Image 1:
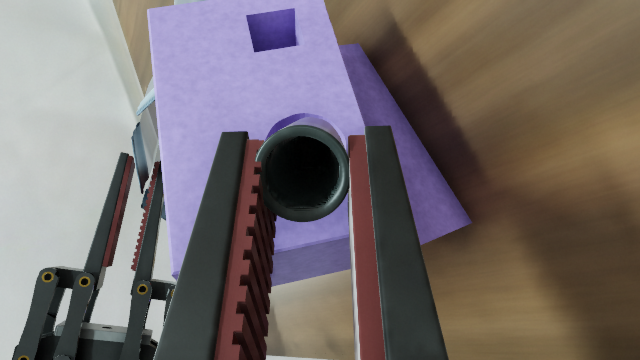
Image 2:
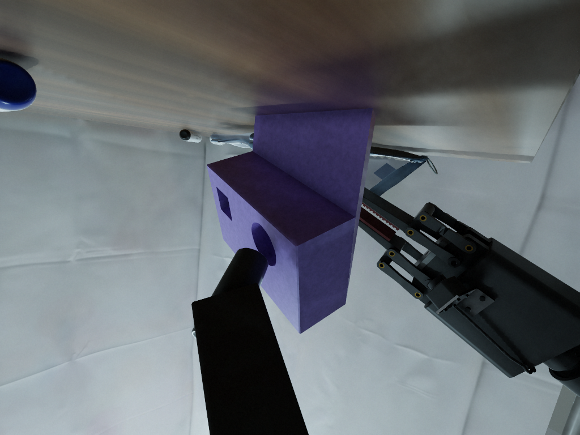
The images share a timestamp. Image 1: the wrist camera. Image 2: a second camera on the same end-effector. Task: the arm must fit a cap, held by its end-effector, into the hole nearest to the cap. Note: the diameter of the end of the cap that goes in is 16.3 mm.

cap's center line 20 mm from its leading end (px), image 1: (307, 159)
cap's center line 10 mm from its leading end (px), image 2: (243, 277)
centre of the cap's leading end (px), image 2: (252, 257)
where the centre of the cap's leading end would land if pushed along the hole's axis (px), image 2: (269, 250)
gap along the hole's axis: 8.4 mm
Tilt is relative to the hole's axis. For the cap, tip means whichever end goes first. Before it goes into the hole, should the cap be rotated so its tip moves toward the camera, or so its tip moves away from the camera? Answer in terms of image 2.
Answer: It should be rotated so its tip moves toward the camera.
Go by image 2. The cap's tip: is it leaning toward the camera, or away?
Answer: away
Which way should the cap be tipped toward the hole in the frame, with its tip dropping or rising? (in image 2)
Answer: dropping
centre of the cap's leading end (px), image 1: (311, 147)
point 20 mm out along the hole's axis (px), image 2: (223, 262)
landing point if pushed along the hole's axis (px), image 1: (311, 164)
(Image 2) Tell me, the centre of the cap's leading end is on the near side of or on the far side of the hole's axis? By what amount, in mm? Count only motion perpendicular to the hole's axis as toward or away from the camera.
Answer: 4.1 mm to the near side
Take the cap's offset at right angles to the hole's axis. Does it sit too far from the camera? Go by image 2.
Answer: No.
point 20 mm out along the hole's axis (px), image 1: (304, 102)
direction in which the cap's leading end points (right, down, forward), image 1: [0.03, -0.19, 0.98]
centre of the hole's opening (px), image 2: (263, 244)
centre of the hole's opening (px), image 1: (305, 147)
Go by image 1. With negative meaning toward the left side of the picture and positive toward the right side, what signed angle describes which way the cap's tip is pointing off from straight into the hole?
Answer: +3°
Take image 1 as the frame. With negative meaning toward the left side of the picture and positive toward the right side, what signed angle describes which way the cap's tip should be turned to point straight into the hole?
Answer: -3°
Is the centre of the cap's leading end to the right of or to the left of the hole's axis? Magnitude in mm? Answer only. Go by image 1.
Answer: 1.6 mm right
